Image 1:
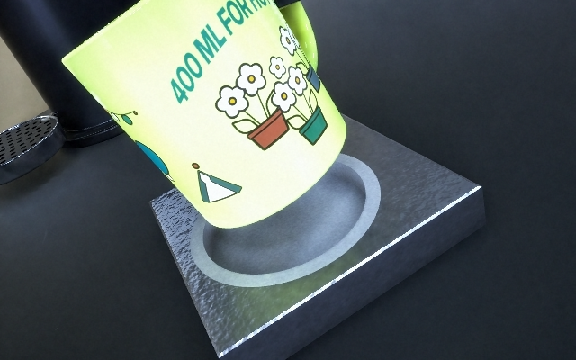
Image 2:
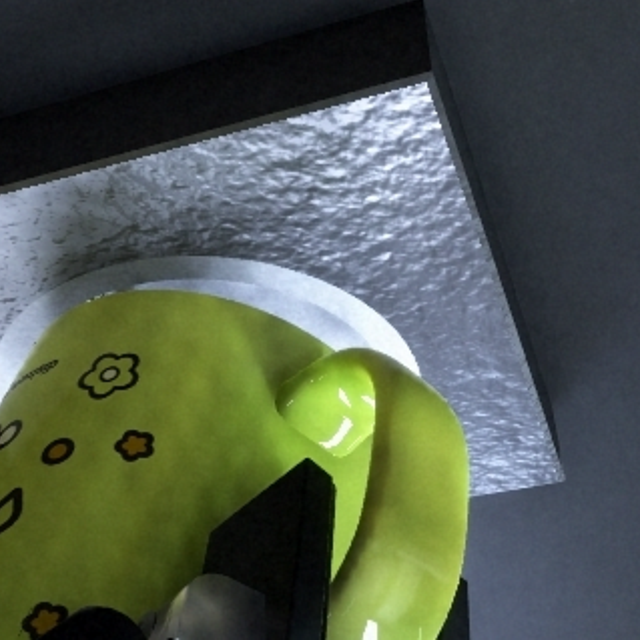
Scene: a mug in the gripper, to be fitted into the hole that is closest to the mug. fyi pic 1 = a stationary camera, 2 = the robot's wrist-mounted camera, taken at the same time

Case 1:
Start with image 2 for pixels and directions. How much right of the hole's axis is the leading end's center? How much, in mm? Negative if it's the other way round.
2
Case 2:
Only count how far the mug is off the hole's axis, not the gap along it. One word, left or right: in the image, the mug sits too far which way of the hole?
right
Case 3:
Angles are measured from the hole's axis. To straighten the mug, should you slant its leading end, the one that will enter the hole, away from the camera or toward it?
toward
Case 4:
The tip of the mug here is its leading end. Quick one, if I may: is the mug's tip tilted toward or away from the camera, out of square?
Away
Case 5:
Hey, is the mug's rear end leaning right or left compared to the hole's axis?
left
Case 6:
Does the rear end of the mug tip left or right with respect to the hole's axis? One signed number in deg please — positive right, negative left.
-13.8
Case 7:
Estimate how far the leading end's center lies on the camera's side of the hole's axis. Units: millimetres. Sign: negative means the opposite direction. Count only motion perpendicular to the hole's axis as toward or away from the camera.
13
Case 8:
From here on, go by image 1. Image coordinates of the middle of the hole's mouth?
(282, 209)
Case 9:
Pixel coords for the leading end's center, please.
(273, 167)
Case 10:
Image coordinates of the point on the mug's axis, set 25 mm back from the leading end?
(245, 129)
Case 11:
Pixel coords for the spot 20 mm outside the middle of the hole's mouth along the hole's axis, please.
(268, 177)
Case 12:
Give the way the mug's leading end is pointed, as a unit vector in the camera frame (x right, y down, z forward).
[0.53, 0.72, 0.45]
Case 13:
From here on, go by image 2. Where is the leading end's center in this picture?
(212, 431)
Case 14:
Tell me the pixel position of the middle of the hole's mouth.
(206, 402)
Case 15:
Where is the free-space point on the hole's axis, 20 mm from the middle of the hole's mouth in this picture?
(201, 476)
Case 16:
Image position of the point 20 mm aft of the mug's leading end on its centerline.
(183, 506)
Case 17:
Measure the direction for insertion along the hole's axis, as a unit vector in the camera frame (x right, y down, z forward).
[0.03, -0.72, 0.70]
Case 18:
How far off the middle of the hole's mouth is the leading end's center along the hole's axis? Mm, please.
17 mm
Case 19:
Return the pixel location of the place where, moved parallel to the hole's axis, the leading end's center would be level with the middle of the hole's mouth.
(216, 368)
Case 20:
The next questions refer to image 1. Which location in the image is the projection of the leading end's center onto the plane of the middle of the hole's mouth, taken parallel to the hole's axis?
(284, 193)
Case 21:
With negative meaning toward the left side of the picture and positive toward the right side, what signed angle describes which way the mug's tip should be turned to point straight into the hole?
-13.0°
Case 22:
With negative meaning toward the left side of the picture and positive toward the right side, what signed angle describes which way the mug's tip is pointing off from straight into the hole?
+13.0°
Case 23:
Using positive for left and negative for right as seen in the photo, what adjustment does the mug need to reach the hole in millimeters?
+4 mm
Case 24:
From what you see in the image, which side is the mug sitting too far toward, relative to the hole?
The right
